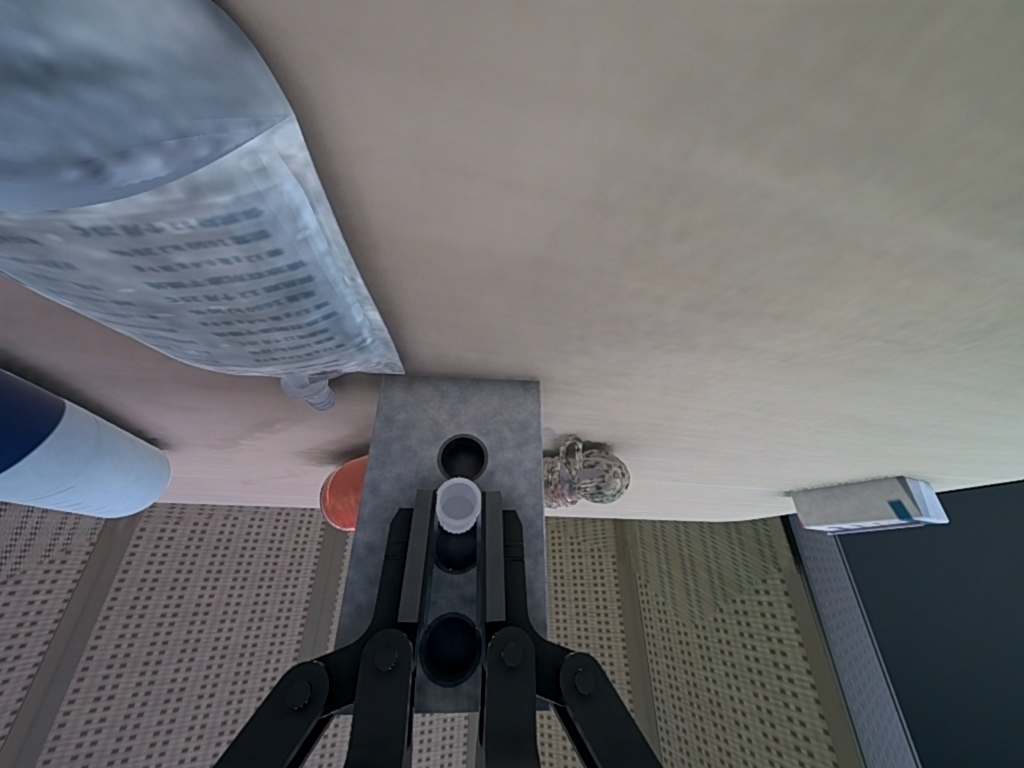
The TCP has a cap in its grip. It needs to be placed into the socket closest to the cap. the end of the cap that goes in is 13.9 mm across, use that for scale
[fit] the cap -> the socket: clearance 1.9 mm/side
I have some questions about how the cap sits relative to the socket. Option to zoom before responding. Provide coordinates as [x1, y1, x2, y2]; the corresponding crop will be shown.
[380, 420, 570, 610]
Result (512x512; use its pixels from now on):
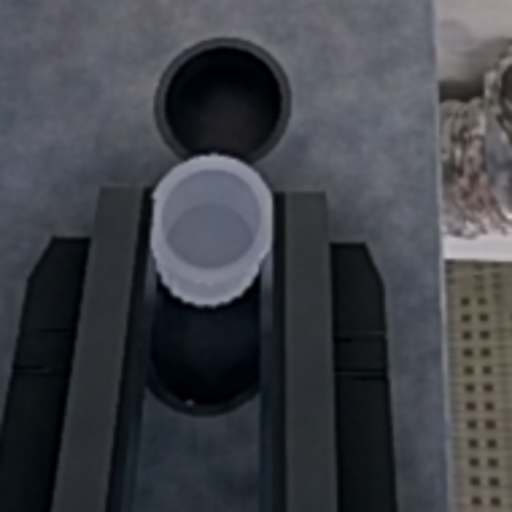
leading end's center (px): (209, 251)
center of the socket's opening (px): (208, 332)
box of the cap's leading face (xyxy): [155, 198, 262, 307]
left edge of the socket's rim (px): (142, 332)
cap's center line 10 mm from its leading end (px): (210, 232)
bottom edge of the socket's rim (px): (204, 405)
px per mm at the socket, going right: 7.4
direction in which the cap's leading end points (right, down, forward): [-0.14, 0.53, 0.84]
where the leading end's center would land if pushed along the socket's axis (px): (213, 261)
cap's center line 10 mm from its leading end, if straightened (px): (205, 240)

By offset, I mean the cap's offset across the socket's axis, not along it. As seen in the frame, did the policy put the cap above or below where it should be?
Above

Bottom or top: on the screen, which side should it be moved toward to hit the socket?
bottom

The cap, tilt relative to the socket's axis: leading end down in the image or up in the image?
down

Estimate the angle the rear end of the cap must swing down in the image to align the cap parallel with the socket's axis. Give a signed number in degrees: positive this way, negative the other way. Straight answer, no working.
+6

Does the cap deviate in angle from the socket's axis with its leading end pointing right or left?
left

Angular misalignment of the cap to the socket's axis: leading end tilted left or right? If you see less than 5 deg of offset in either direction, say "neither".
neither
